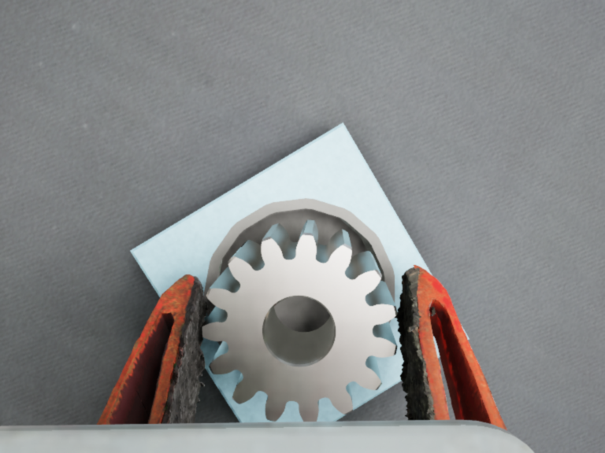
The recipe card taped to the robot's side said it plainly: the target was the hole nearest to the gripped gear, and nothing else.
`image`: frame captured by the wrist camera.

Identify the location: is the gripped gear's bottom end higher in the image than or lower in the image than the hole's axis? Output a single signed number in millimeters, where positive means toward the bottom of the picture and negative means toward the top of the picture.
+1

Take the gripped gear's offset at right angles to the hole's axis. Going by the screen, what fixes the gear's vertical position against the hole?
Bring it higher

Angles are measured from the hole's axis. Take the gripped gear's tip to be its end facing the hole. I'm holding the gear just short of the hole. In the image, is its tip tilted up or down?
Up

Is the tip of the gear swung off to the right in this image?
Yes.

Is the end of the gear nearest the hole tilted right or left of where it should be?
right

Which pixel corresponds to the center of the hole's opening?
(301, 294)

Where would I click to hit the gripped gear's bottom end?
(303, 302)

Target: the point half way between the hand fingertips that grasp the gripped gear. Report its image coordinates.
(301, 272)

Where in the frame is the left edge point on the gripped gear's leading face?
(219, 301)

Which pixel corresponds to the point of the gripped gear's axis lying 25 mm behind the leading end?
(299, 331)

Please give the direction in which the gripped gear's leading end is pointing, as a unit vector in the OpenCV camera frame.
[0.04, -0.12, 0.99]

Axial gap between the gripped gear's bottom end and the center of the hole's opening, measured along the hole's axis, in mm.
Can't tell exactly from nearly end-on: probably 0 to 12 mm. A side view would settle it.

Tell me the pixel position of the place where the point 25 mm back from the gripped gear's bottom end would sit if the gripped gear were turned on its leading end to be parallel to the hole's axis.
(312, 326)

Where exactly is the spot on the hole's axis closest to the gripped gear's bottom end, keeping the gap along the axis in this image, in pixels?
(302, 299)

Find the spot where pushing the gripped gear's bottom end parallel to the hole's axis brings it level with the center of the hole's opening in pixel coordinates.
(301, 297)
